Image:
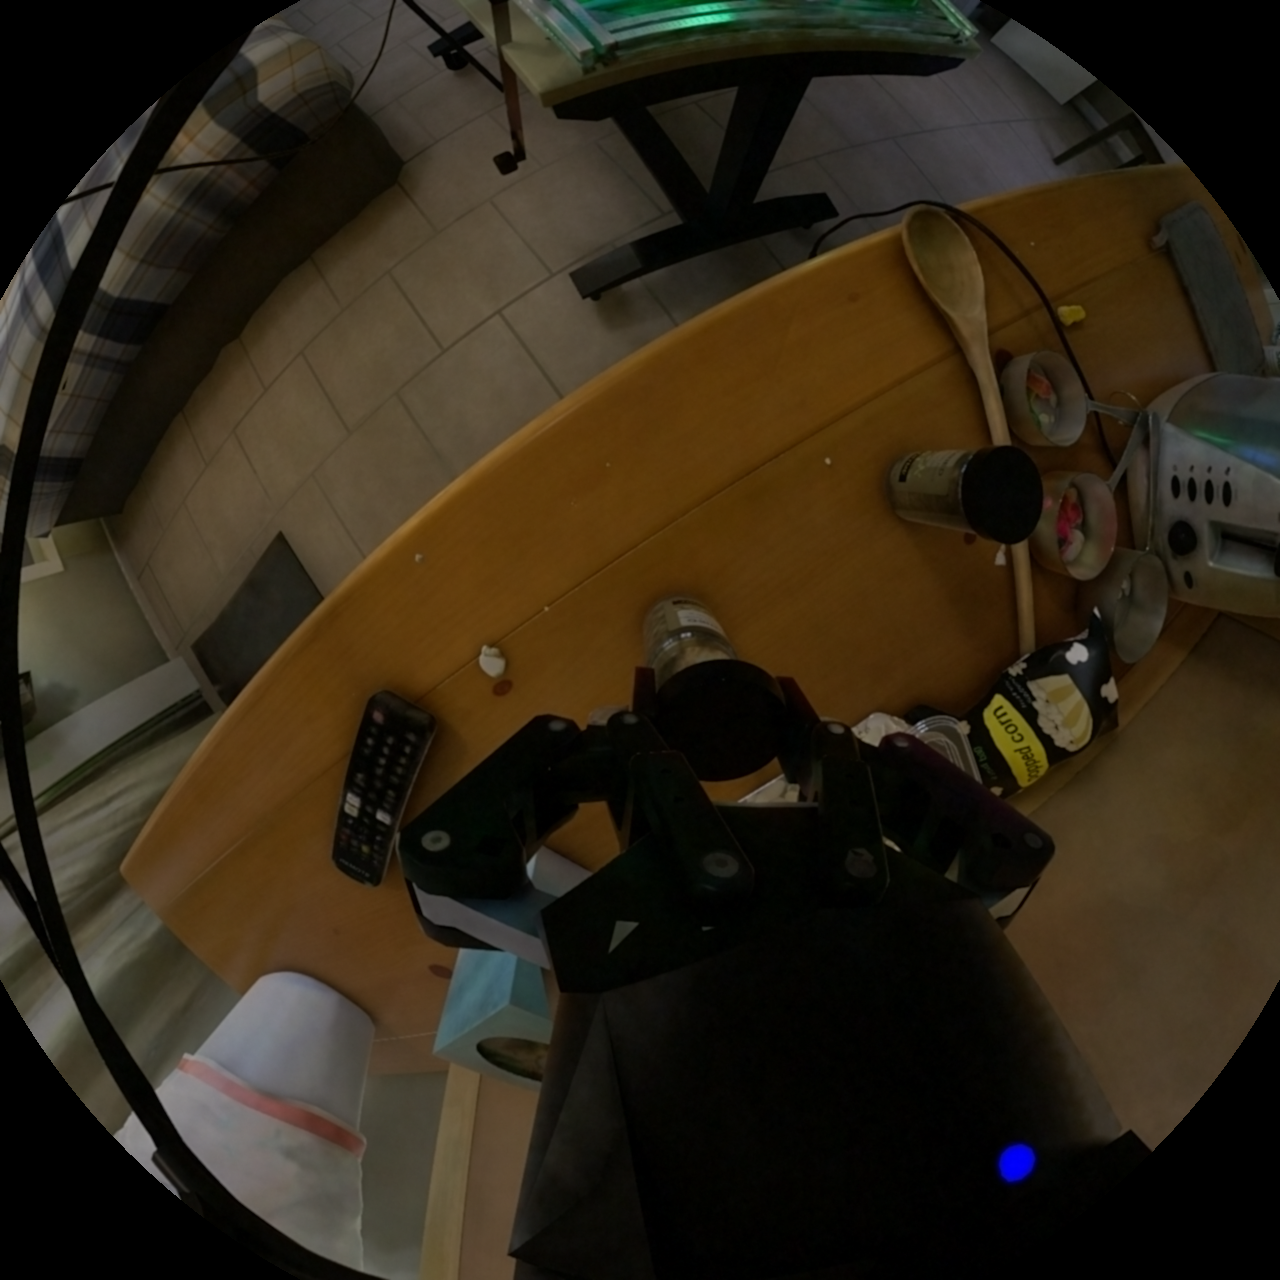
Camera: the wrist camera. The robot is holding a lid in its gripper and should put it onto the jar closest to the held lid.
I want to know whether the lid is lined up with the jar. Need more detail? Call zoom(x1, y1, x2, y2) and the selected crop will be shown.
zoom(560, 540, 830, 810)
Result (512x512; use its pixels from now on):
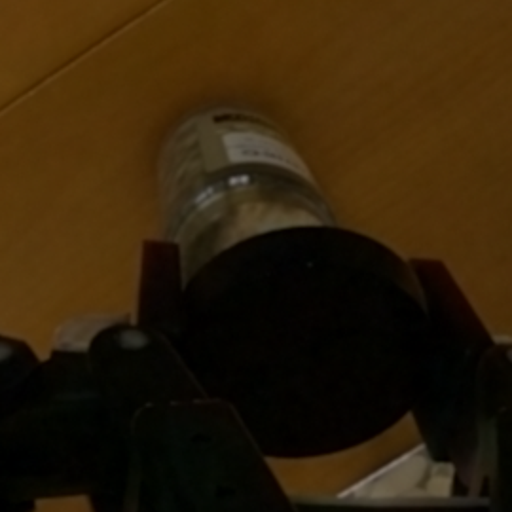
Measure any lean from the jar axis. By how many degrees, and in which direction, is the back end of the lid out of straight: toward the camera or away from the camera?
13.3°, away from the camera
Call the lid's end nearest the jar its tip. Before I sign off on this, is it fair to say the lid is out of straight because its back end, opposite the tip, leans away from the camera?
Yes
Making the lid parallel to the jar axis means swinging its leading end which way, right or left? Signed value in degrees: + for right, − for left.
-7.2
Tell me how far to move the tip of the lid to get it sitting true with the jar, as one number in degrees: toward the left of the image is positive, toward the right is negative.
7.2°
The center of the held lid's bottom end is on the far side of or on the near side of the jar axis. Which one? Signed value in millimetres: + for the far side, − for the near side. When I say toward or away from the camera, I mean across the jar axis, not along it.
-4.2
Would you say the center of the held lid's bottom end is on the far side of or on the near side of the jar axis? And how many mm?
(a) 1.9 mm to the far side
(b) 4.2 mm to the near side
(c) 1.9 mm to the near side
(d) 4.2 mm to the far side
b
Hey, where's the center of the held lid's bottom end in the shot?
(299, 329)
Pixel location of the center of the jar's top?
(260, 286)
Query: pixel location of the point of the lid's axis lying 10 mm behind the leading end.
(305, 369)
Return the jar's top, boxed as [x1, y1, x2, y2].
[171, 202, 346, 365]
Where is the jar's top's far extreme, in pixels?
(284, 360)
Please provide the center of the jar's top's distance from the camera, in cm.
19.0 cm
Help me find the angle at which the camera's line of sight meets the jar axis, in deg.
24.7°
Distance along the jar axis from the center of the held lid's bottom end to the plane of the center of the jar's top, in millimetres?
30.7 mm
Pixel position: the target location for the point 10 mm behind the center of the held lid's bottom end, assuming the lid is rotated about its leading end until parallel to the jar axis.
(309, 356)
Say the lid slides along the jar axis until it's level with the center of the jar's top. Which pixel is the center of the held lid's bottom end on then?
(275, 261)
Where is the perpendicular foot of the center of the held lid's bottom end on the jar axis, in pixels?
(281, 357)
